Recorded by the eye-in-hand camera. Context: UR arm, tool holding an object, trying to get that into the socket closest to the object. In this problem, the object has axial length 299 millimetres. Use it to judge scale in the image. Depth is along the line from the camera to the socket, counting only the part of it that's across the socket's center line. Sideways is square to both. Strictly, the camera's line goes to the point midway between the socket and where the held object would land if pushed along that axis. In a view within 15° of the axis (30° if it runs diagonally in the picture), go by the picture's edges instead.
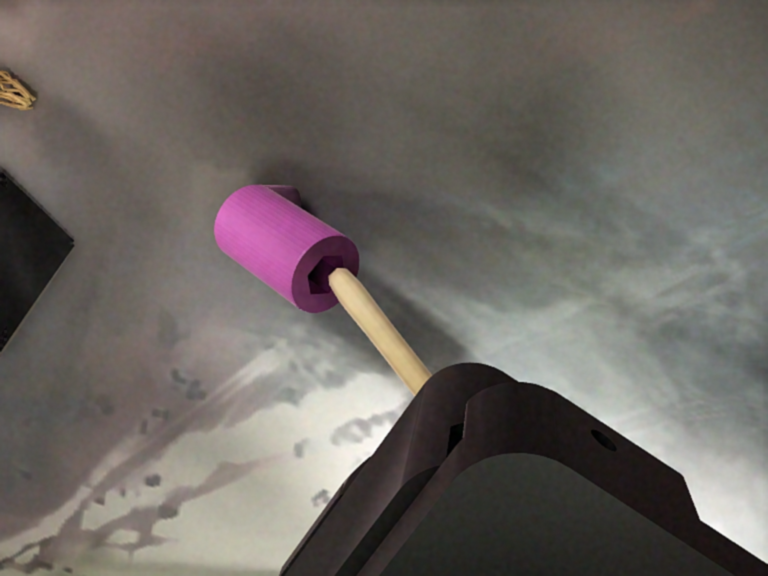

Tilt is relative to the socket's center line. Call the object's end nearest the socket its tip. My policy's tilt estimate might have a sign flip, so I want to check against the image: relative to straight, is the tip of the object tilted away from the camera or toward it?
The tip is tilted away from the camera.
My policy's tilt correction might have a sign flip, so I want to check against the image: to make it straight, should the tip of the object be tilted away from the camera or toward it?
The tip should be tilted toward the camera.
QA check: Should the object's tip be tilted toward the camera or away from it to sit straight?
The tip should be tilted 2° toward the camera.
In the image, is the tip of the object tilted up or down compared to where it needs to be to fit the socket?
up
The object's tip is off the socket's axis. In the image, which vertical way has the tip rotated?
Up
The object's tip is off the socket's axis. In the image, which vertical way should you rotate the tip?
Down
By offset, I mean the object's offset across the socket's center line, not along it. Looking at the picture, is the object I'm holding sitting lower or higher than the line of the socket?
higher
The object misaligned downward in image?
No
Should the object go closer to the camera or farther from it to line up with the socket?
Closer
